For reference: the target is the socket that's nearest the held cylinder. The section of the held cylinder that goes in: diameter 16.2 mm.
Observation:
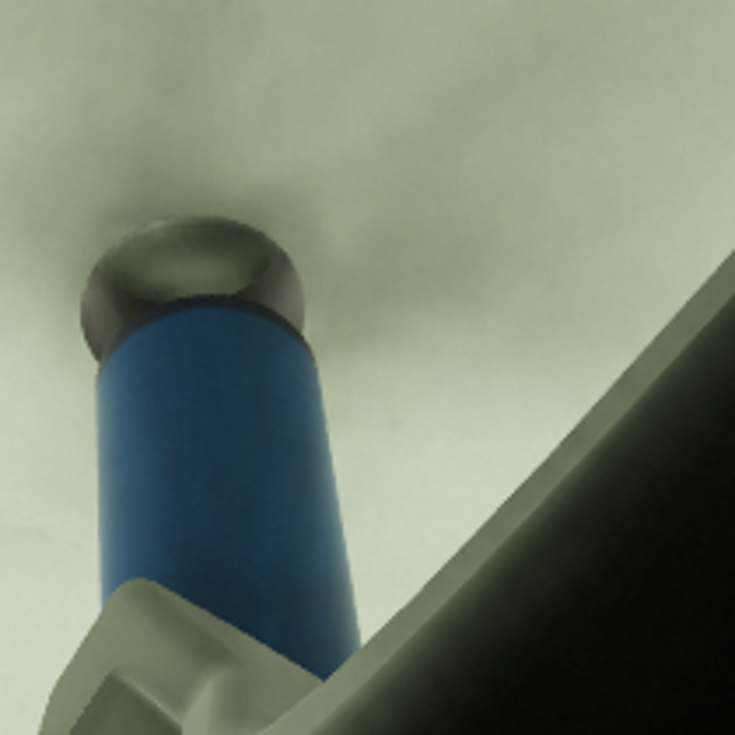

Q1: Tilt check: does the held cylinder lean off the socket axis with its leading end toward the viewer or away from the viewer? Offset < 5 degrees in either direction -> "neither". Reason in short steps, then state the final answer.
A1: Leading end at (206,384)
20 mm back along its center line: (221,563)
If it were straight, that would be at (223,564)
The difference has a component of 1.2 px toward the viewer
At about 11.81 px/mm, that's 1.2 / 11.81 = 0.1 mm
Its back end leans asin(0.1 / 20) = 0° that way
So: neither
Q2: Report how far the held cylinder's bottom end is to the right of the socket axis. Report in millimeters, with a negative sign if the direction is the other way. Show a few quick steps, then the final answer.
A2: Leading end at (206,384), socket at (193,313)
Gap along the axis ≈ 9.3 mm
Pushed straight in, it lands at (199,312)
Its miss has a component of 6.9 px to the right
Scale that way ≈ 13.3 px/mm
Offset = 6.9 / 13.3 = 0.5 mm
So: +0.5
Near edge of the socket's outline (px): (184,217)
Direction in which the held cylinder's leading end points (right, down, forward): [-0.01, -0.58, 0.81]
